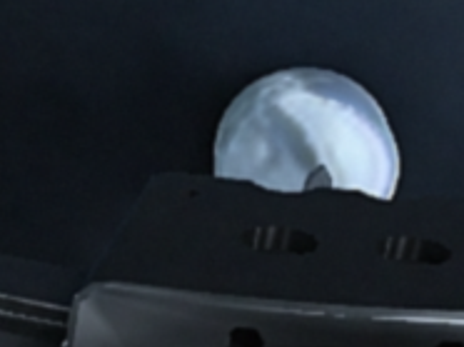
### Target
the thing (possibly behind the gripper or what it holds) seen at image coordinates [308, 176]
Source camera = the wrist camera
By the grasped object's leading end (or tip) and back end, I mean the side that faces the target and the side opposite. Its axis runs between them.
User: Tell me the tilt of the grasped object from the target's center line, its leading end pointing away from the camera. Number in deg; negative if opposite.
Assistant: 1.3
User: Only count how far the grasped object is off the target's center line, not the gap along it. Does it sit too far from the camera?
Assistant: Yes.
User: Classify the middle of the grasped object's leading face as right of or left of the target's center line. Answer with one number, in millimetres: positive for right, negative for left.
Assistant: 0
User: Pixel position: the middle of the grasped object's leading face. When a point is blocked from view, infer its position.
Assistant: (311, 206)
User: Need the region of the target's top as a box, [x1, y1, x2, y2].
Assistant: [217, 92, 397, 251]
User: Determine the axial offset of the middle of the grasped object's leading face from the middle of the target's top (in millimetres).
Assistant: 8 mm
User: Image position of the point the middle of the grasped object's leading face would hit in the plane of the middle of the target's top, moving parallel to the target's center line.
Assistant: (307, 187)
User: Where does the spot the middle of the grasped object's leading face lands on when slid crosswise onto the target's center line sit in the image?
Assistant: (311, 194)
